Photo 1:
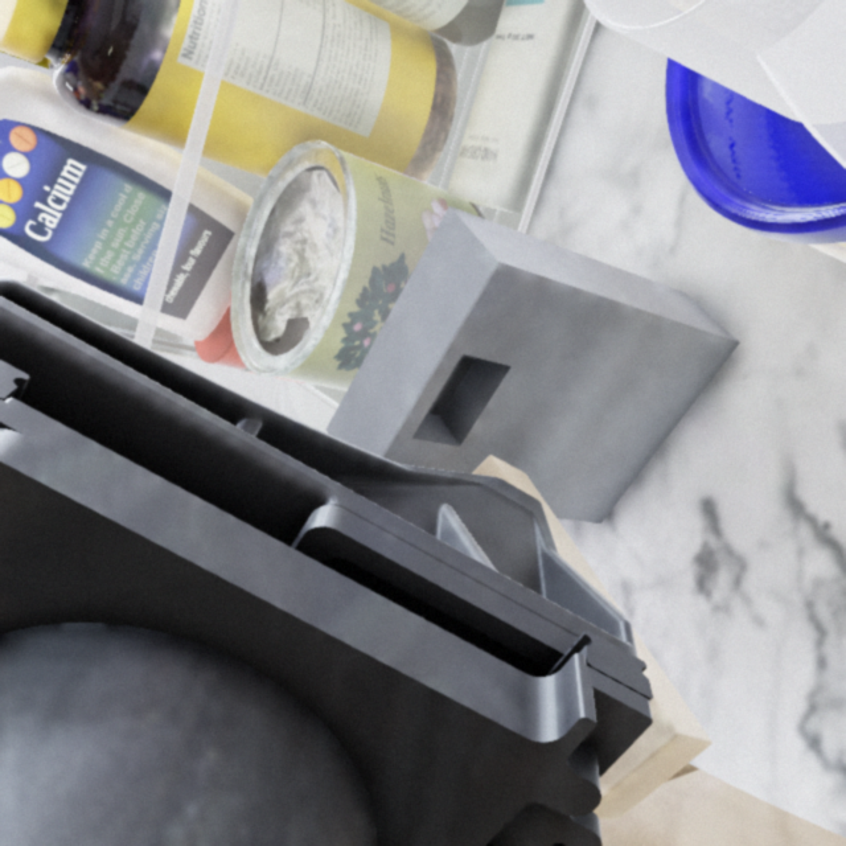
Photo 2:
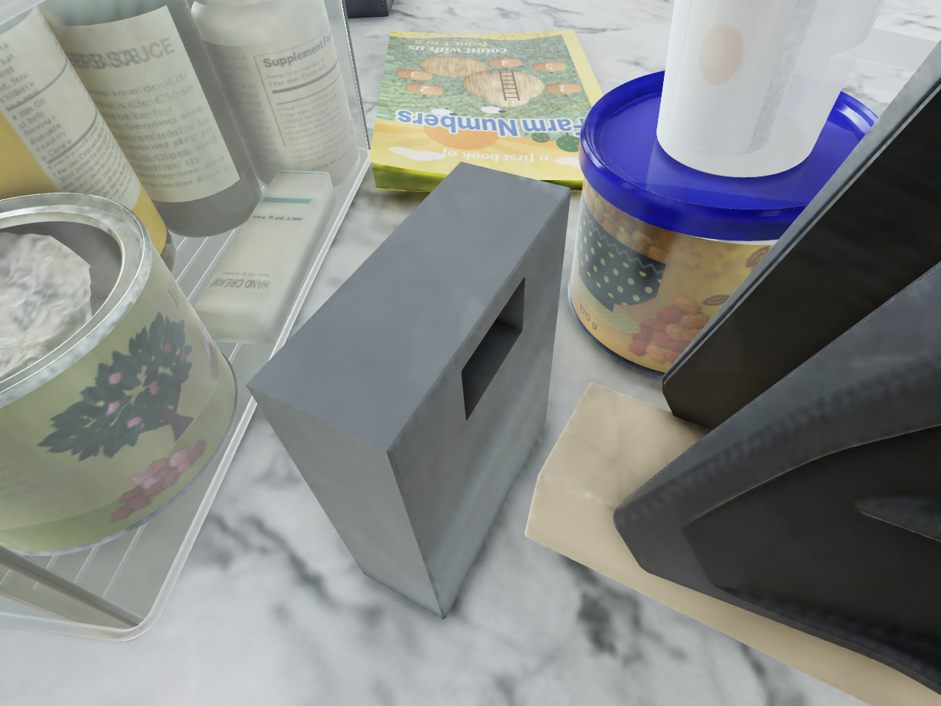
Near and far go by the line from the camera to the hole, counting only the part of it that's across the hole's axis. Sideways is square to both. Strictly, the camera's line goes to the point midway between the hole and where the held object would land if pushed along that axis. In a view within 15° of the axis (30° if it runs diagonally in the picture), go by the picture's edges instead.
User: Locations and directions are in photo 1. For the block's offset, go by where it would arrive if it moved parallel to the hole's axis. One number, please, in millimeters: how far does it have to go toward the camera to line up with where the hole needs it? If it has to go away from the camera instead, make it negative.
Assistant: +10.3 mm
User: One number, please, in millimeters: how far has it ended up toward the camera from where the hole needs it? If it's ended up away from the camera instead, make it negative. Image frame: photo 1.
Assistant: -10.3 mm
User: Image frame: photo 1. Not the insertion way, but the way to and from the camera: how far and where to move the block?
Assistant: 10.3 mm closer to the camera
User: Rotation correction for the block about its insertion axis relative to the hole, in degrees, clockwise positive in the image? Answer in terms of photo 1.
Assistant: -15.3
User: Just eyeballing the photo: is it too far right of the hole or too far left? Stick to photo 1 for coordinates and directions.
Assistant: It's too far left.
